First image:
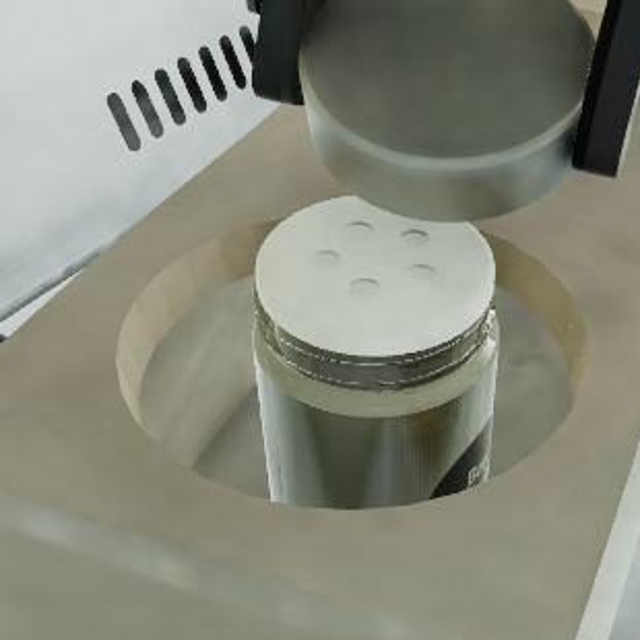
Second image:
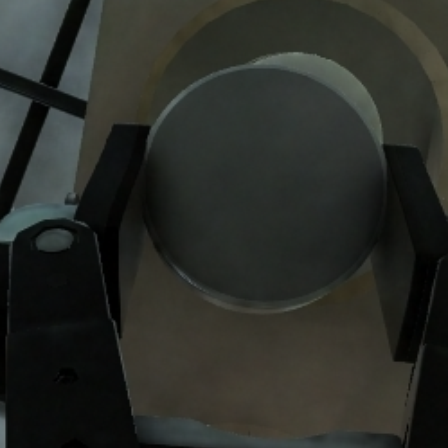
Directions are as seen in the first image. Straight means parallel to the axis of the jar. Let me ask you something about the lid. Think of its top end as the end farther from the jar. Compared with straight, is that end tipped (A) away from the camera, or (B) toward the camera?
B
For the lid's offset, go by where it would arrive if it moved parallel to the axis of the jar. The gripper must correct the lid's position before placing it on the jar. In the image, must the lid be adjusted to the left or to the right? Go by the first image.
To the left
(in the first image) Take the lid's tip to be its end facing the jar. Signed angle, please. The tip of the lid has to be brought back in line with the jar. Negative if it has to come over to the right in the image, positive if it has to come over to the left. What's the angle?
3.8°
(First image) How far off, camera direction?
8 mm too far from the camera.
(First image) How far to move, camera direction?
8 mm toward the camera.
